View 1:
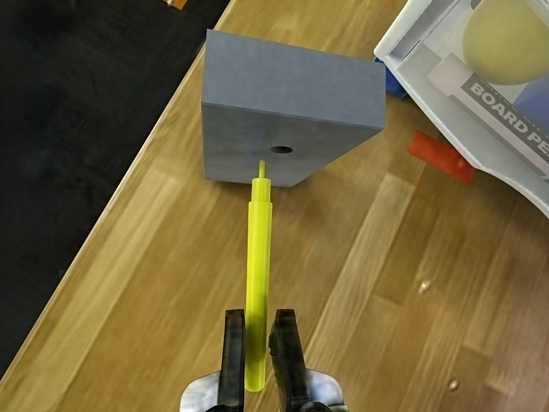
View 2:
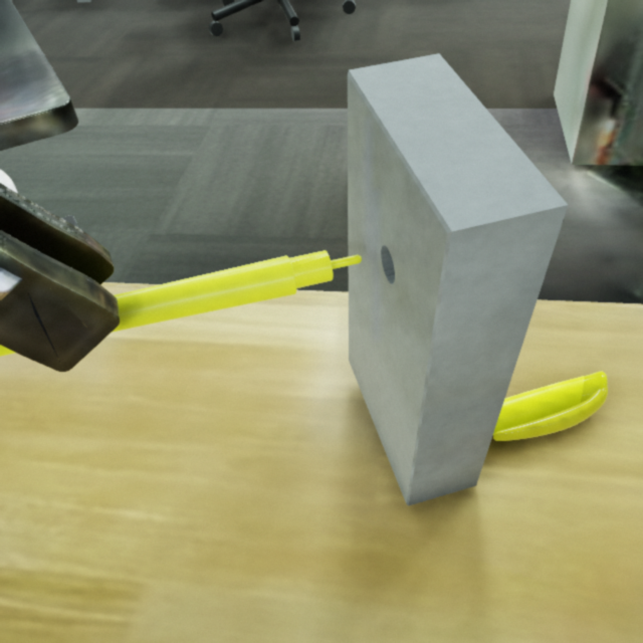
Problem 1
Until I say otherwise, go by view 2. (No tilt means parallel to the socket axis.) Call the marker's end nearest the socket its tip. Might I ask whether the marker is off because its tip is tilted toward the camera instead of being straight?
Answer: No
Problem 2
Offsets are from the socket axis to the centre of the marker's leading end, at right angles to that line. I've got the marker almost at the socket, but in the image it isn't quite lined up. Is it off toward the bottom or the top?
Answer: top
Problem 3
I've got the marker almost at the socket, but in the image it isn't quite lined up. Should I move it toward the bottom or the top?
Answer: bottom
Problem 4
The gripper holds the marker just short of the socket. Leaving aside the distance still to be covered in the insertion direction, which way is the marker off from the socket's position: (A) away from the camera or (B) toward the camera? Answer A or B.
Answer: A
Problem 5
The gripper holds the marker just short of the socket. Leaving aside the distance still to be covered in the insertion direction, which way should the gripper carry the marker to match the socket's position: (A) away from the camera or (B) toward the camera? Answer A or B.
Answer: B
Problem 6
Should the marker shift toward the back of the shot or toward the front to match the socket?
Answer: Toward the front
